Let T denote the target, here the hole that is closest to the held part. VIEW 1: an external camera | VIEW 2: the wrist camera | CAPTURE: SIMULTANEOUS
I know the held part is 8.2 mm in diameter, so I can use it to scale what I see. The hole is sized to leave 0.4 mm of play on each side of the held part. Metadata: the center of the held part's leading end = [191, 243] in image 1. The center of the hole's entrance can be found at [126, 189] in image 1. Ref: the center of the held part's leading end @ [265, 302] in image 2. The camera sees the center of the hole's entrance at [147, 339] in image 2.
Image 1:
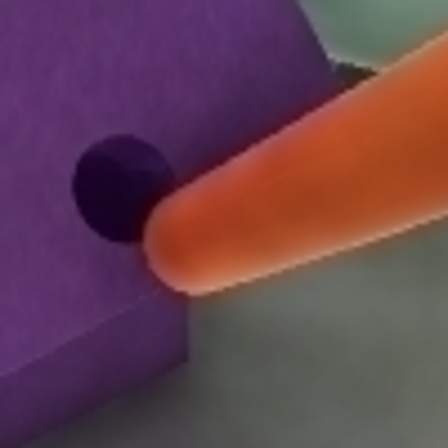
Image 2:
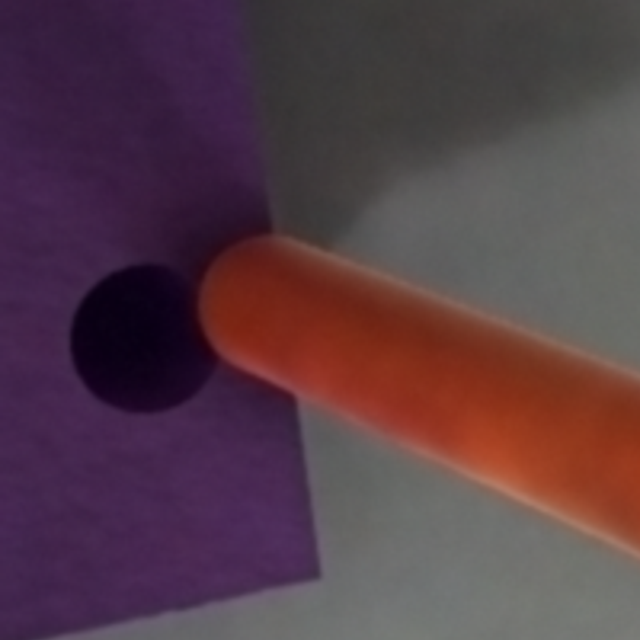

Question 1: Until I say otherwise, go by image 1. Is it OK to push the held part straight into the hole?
No. Shift the held part 6.0 mm up in the image and 2.0 mm toward the camera. Then slide it straight in.
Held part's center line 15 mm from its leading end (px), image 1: [273, 207]
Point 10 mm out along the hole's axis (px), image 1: [169, 164]
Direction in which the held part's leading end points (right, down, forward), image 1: [-0.50, 0.36, 0.79]
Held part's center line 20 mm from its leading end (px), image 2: [395, 358]
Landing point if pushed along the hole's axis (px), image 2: [245, 295]
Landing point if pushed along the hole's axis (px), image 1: [177, 248]
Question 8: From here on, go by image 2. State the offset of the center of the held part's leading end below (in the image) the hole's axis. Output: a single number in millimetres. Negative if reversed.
-4.6
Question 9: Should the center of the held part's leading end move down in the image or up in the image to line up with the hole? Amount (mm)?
4.6 mm down
